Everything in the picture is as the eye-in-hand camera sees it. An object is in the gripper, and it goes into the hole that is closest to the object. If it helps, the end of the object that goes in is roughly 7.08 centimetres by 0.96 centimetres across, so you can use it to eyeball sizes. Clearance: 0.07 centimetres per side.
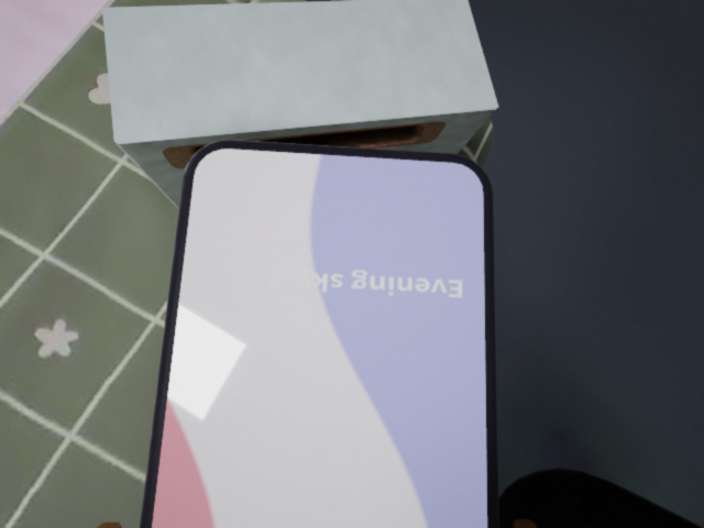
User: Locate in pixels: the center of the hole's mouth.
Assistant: [313, 144]

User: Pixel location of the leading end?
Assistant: [342, 152]

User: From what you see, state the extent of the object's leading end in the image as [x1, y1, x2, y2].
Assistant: [212, 135, 466, 166]

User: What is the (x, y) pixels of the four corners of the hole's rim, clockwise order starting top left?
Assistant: [186, 147], [427, 124], [416, 142], [197, 165]

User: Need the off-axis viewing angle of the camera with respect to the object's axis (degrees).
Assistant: 64

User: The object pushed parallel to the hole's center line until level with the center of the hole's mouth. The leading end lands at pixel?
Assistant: [330, 92]

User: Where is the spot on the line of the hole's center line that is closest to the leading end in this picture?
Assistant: [322, 193]

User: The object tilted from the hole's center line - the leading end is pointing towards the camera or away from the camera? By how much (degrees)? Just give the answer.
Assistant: 0°

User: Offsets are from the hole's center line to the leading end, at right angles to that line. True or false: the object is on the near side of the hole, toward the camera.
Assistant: True

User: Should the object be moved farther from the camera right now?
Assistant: Yes

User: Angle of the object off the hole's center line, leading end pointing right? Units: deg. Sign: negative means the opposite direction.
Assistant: +14

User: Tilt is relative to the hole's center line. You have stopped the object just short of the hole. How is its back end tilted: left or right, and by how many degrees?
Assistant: Left, 14°

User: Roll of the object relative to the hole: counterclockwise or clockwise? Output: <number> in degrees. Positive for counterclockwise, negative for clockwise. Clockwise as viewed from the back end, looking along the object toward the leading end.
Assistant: +6

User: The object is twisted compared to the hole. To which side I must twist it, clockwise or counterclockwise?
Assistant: Clockwise

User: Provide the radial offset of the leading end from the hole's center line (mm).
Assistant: 24
